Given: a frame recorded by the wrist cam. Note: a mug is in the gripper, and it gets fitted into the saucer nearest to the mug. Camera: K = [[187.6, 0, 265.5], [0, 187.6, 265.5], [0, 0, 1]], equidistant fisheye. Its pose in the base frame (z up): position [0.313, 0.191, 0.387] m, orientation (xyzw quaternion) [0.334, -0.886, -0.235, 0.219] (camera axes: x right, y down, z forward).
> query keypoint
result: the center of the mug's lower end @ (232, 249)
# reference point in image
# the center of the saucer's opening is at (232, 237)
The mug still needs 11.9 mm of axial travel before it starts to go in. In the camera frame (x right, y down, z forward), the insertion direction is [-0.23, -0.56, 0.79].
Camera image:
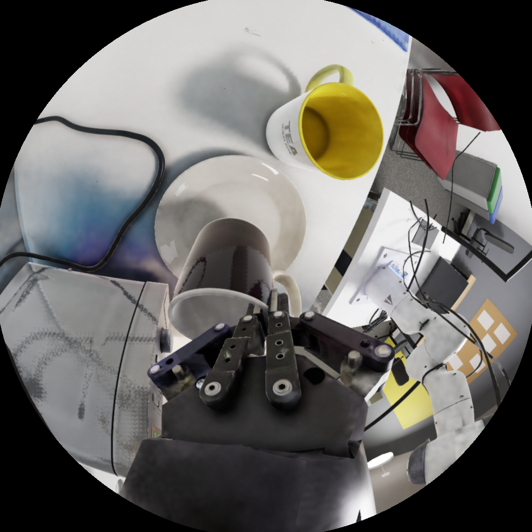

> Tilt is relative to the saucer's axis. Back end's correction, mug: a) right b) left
a
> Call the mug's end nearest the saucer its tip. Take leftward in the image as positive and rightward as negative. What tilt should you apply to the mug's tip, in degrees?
12°
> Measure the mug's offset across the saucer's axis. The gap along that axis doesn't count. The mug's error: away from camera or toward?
Away from the camera.
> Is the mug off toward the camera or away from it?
away
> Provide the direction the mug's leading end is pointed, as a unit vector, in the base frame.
[-0.06, -0.22, -0.97]
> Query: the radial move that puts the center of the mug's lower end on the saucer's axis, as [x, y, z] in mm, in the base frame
[5.9, -8.8, 0.0]
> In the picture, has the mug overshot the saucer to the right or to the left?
It has overshot to the left.
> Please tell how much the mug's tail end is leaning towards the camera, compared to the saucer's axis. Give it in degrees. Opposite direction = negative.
-6
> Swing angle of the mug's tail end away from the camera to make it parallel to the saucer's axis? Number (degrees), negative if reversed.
-6
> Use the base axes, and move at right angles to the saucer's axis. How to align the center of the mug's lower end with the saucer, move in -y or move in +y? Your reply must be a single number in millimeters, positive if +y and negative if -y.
-8.8
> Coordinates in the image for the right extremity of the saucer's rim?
(305, 225)
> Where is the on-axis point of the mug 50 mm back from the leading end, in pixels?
(227, 280)
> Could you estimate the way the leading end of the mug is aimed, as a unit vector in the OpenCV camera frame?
[-0.03, -0.66, 0.75]
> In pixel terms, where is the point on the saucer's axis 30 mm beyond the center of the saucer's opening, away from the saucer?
(235, 249)
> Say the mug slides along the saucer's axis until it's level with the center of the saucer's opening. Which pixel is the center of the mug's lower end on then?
(231, 244)
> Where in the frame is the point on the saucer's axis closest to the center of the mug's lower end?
(233, 241)
